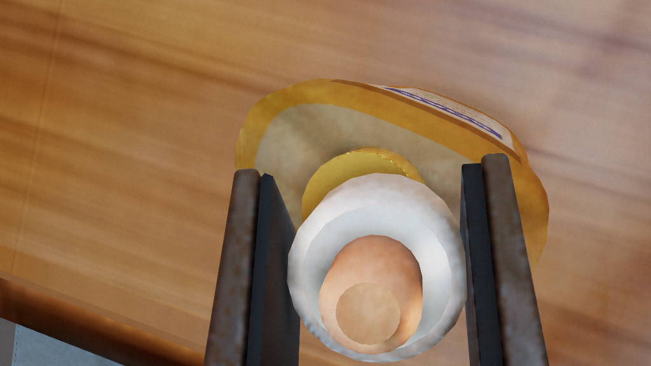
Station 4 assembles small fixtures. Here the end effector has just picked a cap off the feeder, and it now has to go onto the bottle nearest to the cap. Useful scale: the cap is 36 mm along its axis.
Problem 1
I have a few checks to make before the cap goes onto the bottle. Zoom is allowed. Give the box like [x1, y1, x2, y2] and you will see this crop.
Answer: [210, 46, 530, 366]
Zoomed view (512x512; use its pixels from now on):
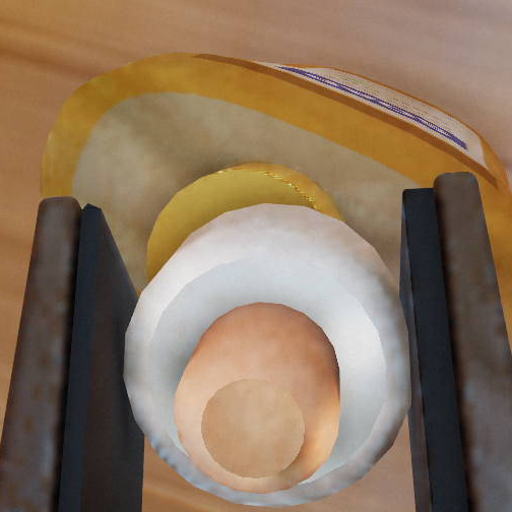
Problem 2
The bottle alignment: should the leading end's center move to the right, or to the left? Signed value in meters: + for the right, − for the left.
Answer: -0.006
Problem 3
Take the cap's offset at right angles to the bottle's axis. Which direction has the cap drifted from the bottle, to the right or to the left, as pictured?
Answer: It has drifted to the right.
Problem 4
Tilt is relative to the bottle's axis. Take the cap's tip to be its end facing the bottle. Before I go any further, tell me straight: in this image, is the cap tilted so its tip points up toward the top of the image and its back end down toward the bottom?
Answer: Yes
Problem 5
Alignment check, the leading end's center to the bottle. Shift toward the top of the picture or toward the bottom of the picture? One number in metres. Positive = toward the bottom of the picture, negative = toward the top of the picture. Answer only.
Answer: -0.006
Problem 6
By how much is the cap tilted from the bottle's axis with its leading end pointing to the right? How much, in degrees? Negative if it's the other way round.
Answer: -6
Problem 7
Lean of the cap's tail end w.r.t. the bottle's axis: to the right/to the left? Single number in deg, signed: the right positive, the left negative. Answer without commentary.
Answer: 6
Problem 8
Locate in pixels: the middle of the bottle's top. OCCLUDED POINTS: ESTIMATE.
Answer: (239, 267)
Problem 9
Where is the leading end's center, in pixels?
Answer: (275, 329)
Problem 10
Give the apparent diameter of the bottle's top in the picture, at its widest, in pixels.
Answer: 194 px
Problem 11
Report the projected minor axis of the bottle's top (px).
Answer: 186 px
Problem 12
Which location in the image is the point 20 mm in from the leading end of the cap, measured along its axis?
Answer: (264, 377)
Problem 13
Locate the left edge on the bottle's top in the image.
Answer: (144, 263)
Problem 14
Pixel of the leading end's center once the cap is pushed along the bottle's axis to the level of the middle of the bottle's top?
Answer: (285, 316)
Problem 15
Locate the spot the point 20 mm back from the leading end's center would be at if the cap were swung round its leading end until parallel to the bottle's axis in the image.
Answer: (243, 370)
